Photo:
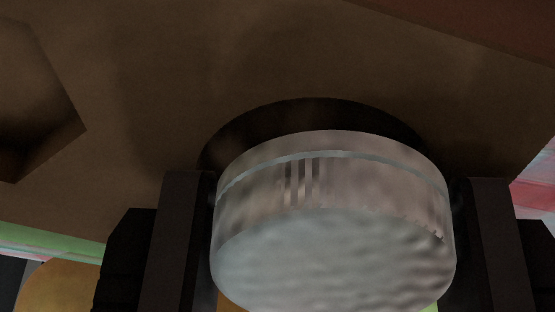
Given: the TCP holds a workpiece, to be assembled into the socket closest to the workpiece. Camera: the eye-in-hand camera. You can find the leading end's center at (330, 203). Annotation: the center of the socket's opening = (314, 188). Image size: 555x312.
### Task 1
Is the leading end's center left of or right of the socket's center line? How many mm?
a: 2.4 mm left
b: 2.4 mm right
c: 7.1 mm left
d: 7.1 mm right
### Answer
b

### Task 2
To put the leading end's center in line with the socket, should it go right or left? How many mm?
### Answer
Left, 2.4 mm

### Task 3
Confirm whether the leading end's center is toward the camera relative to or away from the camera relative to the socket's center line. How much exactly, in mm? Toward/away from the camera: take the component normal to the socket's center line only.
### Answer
Toward, 0.6 mm

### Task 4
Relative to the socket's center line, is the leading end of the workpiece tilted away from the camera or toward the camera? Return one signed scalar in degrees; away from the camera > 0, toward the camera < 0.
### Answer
-6

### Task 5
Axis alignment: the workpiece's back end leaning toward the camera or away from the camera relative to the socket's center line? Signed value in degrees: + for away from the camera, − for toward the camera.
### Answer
6
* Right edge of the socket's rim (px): (436, 186)
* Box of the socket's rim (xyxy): [194, 97, 436, 258]
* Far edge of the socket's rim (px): (316, 258)
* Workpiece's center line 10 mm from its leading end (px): (330, 260)
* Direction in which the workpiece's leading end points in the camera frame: [0.04, -0.79, 0.62]
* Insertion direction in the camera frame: [0.03, -0.72, 0.70]
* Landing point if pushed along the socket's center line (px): (329, 186)
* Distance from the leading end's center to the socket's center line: 2.5 mm
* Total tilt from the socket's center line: 6°
